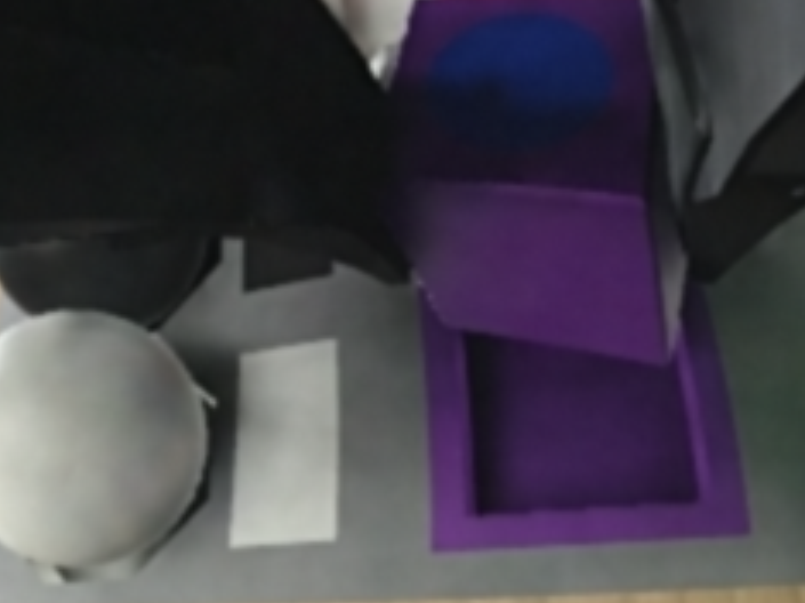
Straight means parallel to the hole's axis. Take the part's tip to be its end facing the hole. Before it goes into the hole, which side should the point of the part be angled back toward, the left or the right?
It should be angled back toward the left.
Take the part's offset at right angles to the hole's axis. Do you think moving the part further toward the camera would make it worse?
No
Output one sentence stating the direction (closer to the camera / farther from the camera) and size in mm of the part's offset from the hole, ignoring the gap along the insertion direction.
The part is 8.7 mm farther from the camera.
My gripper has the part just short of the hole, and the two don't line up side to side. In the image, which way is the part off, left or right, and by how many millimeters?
Right, 1.8 mm
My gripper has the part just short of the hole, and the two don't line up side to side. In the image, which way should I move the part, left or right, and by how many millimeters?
Left, 1.8 mm
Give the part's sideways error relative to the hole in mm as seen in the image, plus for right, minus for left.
+1.8 mm
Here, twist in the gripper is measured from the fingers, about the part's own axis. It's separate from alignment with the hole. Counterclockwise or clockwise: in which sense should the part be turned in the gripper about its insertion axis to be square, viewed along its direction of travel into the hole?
Counterclockwise
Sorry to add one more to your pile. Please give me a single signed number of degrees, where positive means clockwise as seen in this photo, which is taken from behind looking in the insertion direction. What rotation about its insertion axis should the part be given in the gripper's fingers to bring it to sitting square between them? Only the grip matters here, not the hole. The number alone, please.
-9.7
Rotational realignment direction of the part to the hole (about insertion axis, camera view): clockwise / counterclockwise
counterclockwise
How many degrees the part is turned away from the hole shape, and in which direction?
19.6° clockwise
